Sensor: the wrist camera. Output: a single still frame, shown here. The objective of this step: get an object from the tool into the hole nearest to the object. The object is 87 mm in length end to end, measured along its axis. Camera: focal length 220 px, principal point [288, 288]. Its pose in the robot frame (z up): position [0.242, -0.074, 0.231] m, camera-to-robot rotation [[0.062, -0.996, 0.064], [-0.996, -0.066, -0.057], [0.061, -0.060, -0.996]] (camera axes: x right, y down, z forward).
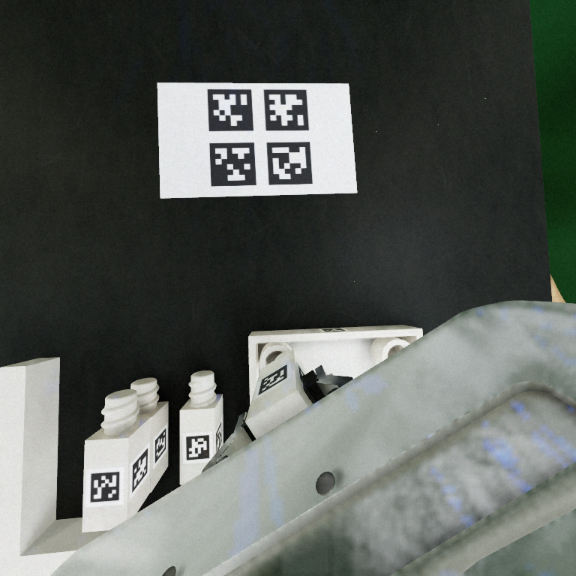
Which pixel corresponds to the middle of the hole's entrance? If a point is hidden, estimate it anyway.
[278, 363]
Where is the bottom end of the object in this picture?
[287, 362]
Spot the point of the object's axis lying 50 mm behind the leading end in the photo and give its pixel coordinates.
[287, 391]
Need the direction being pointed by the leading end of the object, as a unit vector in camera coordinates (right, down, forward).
[0.00, -0.05, 1.00]
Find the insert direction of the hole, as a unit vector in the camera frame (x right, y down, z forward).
[-0.06, 0.06, 1.00]
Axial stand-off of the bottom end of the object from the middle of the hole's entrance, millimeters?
Can't tell exactly from this far: probably 0 to 20 mm. A closer look would settle it.
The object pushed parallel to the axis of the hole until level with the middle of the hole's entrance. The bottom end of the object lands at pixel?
[287, 361]
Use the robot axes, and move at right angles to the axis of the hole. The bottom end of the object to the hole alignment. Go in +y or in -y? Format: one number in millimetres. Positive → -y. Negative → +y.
-8
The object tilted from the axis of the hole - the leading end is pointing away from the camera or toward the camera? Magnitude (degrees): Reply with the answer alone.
toward, 6 deg
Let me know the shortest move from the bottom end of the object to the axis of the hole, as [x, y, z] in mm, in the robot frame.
[-2.4, 7.6, 0.0]
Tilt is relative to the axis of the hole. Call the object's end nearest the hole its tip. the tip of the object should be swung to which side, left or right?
left
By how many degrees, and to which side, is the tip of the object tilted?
4° to the right
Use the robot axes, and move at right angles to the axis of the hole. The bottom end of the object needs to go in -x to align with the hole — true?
yes
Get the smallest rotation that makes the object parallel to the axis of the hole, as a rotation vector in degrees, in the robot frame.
[3, 6, 0]
